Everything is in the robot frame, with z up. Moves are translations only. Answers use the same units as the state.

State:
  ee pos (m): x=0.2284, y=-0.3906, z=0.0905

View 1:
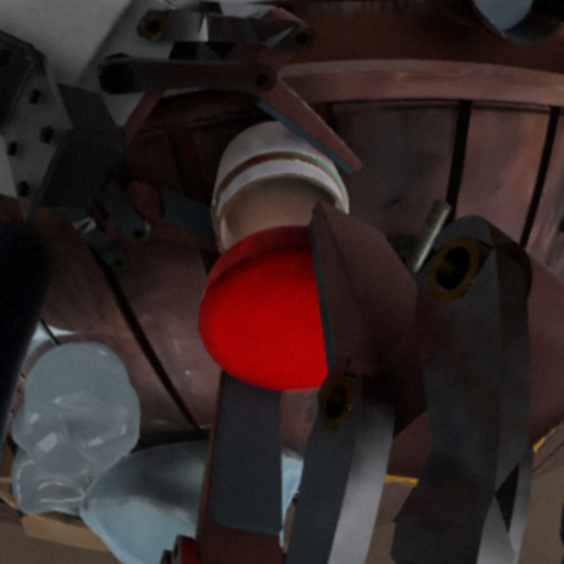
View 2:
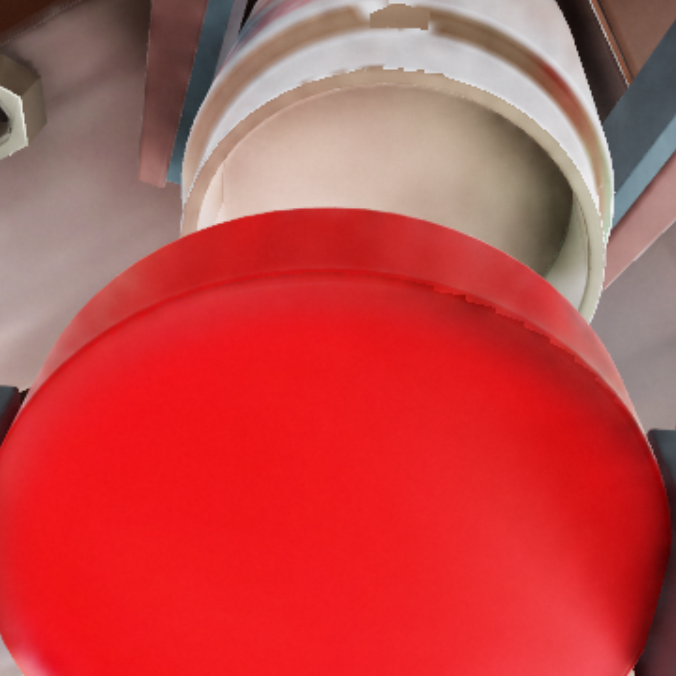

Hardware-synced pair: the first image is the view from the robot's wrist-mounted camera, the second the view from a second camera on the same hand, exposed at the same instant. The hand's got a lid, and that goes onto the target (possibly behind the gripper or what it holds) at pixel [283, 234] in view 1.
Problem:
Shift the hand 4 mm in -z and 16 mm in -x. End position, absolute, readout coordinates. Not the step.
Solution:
x=0.2124, y=-0.3906, z=0.0865
